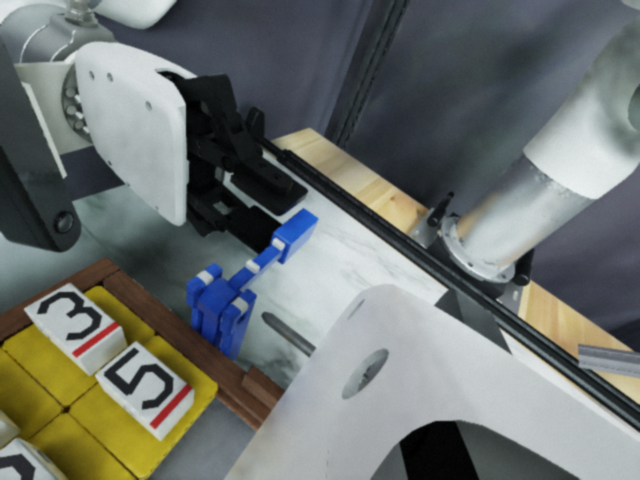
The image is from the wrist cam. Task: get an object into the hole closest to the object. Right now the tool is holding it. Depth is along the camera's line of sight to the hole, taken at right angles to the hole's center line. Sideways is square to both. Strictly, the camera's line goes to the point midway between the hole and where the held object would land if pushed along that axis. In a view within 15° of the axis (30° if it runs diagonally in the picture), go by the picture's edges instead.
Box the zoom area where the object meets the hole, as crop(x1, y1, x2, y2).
crop(220, 250, 320, 350)
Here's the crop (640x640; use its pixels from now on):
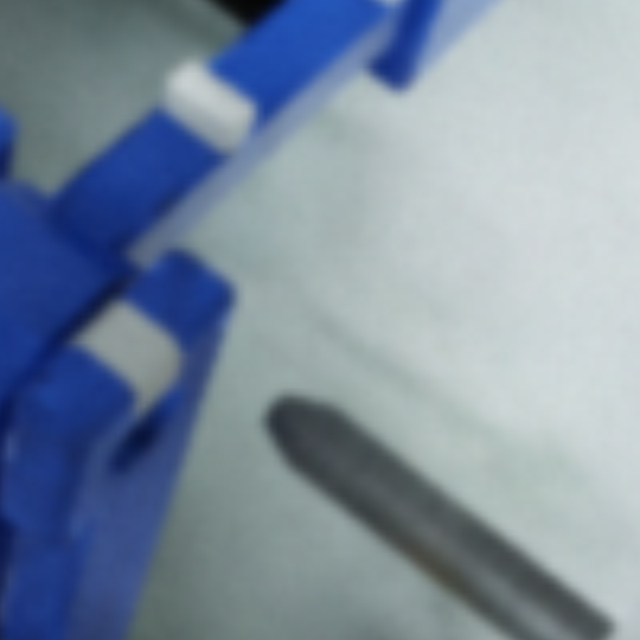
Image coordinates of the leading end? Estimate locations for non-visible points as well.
(273, 406)
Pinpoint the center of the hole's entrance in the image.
(144, 430)
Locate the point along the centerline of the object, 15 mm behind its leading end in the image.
(417, 518)
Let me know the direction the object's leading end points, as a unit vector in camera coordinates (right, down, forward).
[-0.81, -0.57, 0.16]
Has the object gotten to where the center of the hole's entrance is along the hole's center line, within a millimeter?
No
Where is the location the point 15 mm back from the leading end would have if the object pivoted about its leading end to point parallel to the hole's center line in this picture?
(417, 519)
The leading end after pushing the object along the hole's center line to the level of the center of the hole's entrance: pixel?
(214, 359)
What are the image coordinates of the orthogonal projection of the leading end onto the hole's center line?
(205, 479)
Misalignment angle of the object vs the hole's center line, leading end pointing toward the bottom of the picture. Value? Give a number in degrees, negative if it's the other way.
0
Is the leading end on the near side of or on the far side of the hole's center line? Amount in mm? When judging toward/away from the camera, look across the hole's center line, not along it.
Hard to tell from this view: probably between 3.0 mm to the near side and 8.0 mm to the far side. A closer look or another angle would help.
